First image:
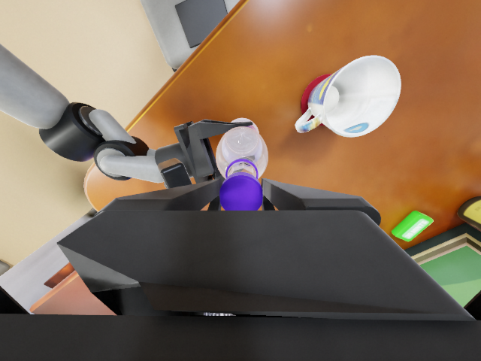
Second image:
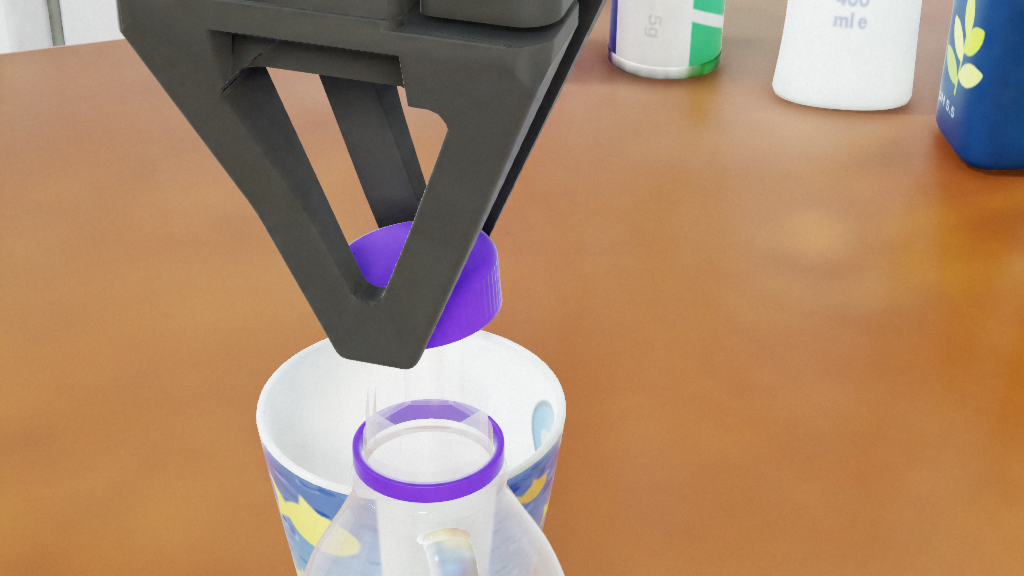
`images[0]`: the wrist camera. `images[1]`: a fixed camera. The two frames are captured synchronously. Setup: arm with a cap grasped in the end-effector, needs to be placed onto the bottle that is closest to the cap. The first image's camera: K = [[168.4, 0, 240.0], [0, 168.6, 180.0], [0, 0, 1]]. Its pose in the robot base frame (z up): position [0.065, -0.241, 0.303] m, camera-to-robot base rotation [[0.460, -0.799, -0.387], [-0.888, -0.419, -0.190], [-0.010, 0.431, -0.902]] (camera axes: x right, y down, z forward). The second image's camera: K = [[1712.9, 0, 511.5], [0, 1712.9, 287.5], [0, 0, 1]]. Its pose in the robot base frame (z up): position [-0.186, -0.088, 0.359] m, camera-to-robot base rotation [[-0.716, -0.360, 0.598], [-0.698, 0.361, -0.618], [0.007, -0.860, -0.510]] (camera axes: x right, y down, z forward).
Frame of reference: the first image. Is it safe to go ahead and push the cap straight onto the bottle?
Not yet. Tilt the cap's back end 7° away from the camera, pivoting on its leading end. Then slide it straight on.
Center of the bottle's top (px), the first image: [242, 180]
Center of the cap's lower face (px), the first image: [241, 191]
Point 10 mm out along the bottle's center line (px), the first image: [241, 186]
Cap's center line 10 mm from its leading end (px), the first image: [241, 197]
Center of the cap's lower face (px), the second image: [421, 309]
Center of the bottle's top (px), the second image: [427, 398]
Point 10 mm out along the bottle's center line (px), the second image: [426, 353]
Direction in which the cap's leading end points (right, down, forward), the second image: [0.12, 0.87, 0.48]
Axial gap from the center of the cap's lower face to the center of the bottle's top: 19.8 mm
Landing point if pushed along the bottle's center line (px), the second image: [424, 399]
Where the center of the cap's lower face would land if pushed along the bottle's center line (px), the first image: [241, 179]
